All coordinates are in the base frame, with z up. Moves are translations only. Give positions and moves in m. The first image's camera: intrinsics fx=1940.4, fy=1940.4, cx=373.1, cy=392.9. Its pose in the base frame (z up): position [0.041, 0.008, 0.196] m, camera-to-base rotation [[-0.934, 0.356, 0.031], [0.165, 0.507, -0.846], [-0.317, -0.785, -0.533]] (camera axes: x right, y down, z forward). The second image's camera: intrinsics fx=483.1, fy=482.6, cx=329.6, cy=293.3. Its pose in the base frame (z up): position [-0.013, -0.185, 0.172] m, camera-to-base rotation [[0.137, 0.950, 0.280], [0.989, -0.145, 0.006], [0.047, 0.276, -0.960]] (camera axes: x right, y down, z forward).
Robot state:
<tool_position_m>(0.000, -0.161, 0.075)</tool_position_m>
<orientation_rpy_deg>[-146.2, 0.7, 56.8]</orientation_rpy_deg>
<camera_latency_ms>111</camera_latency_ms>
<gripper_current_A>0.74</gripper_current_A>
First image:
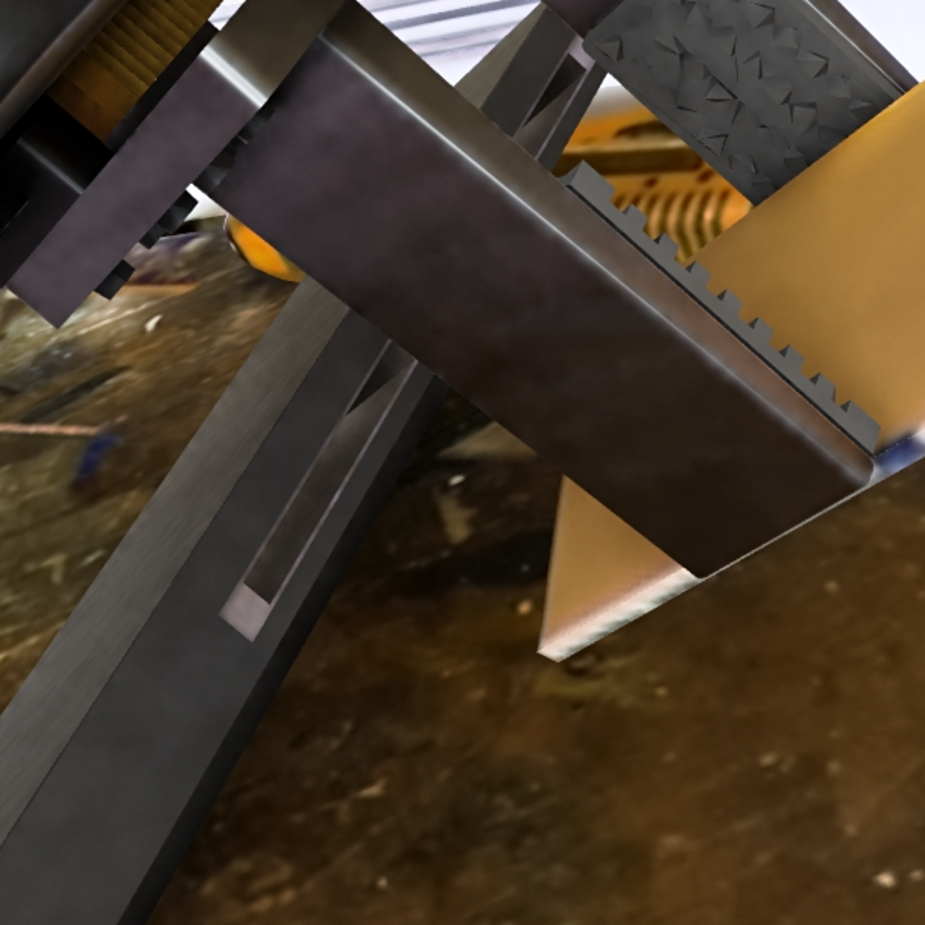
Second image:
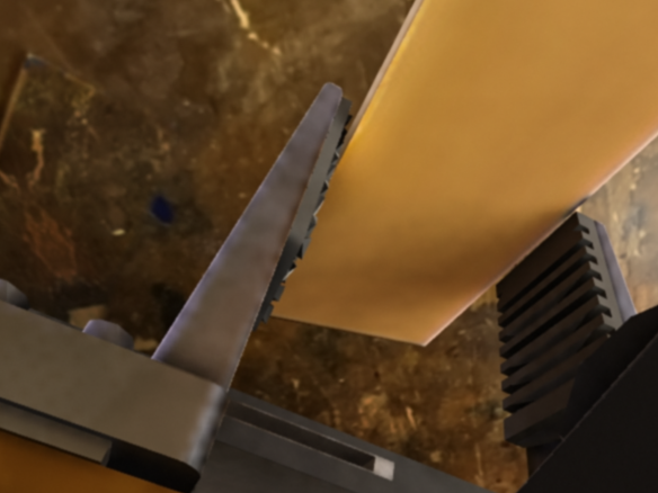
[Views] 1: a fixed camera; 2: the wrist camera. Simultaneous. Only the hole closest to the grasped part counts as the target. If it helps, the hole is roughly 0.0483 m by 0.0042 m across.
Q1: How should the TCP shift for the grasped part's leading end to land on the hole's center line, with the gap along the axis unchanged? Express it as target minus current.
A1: (0.009, -0.007, 0.017)
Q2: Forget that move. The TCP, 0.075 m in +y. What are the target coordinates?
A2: (0.000, -0.086, 0.075)
